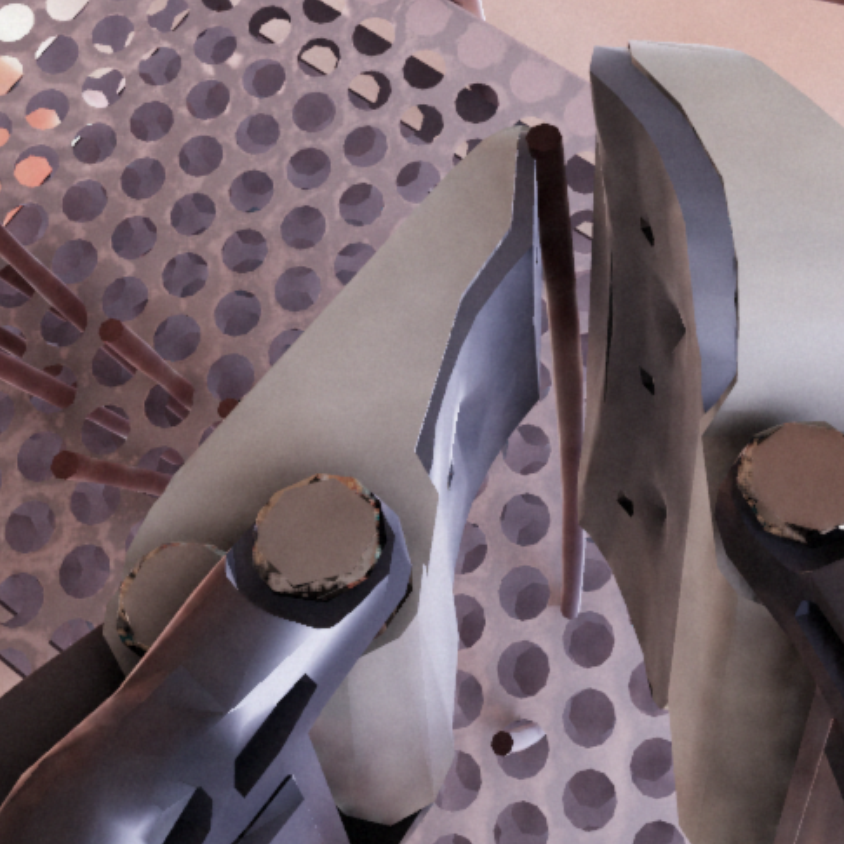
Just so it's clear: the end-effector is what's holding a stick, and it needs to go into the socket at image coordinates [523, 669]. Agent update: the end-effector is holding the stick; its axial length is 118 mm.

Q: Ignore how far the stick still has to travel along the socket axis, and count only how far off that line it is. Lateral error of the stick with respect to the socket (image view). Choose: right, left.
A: Right
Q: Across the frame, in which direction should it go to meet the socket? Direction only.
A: left
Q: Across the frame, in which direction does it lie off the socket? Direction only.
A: right
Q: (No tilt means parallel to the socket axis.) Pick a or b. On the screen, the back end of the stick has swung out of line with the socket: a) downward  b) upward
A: b
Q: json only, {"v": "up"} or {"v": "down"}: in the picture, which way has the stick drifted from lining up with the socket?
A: {"v": "up"}
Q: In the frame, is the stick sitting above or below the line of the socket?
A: Above
